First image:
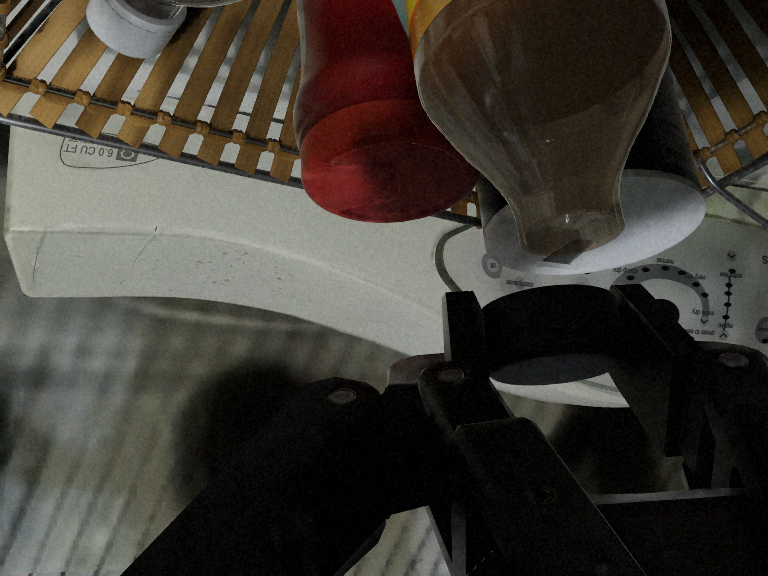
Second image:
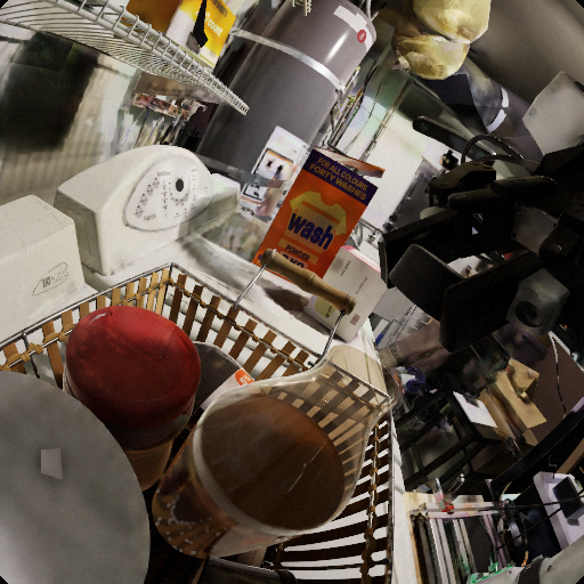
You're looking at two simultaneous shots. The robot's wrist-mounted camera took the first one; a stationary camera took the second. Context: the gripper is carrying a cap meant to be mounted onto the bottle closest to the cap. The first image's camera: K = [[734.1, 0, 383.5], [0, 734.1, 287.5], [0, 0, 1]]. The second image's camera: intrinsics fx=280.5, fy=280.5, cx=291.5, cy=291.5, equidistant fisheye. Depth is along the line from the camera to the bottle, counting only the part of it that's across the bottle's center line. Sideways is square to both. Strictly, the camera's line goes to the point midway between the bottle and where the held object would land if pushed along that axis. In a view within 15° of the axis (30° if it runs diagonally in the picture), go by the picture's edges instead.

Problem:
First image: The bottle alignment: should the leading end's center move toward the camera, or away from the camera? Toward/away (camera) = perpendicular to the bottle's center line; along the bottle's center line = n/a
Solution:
away

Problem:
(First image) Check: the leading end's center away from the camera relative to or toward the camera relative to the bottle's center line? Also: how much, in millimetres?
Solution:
18 mm toward
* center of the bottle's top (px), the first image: (571, 234)
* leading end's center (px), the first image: (545, 308)
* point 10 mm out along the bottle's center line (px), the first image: (577, 271)
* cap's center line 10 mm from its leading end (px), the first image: (551, 352)
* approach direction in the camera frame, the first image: [-0.05, -0.92, 0.38]
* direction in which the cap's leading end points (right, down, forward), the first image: [-0.05, -0.93, 0.36]
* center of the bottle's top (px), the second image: (364, 374)
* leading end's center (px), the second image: (424, 300)
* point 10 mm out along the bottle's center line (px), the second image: (385, 351)
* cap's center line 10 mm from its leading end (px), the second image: (441, 276)
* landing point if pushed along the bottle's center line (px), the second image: (381, 354)
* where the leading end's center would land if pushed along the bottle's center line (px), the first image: (531, 207)
